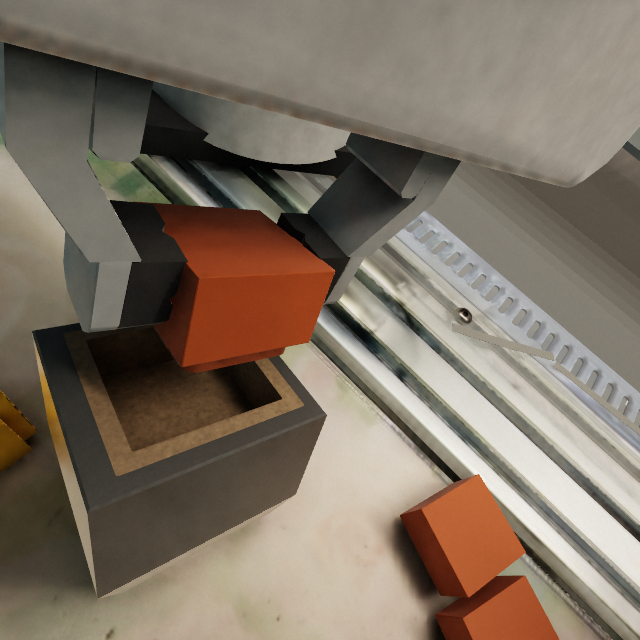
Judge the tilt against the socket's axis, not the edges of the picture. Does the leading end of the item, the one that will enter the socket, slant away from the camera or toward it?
toward

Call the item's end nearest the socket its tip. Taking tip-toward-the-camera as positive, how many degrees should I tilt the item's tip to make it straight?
-4.8 degrees

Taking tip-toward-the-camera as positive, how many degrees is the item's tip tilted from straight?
4.8 degrees

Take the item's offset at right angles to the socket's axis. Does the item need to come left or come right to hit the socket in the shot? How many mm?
Left, 6 mm

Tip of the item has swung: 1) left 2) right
1
